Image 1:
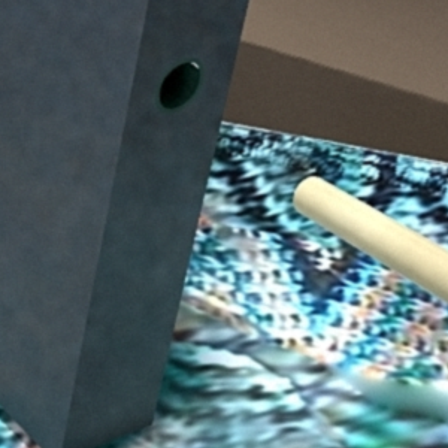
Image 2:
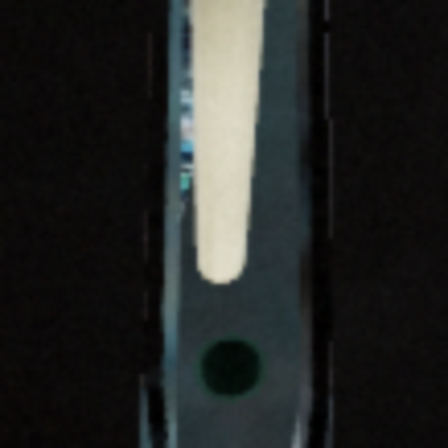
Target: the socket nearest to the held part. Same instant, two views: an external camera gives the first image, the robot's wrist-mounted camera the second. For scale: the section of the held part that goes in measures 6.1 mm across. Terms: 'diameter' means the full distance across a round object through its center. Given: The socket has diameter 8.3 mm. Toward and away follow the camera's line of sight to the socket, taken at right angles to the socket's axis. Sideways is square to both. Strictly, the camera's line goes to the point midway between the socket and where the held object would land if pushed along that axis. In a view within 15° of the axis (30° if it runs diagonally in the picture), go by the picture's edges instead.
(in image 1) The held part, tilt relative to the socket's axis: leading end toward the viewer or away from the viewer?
Away

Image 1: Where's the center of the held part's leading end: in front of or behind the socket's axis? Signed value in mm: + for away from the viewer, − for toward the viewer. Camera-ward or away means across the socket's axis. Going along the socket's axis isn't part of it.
1.6

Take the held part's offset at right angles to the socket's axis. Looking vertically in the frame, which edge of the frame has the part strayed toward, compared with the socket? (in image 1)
The bottom edge

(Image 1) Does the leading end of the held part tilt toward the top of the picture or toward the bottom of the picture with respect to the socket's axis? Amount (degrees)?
5 deg down
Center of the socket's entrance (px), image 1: (179, 85)
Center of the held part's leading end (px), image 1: (304, 192)
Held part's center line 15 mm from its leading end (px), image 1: (370, 231)
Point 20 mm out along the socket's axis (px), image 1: (262, 148)
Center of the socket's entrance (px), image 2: (230, 367)
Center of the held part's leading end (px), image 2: (220, 261)
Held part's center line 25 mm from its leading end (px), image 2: (222, 210)
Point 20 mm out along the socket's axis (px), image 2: (224, 308)
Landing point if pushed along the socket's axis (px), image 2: (230, 353)
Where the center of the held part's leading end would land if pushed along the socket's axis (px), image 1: (179, 96)
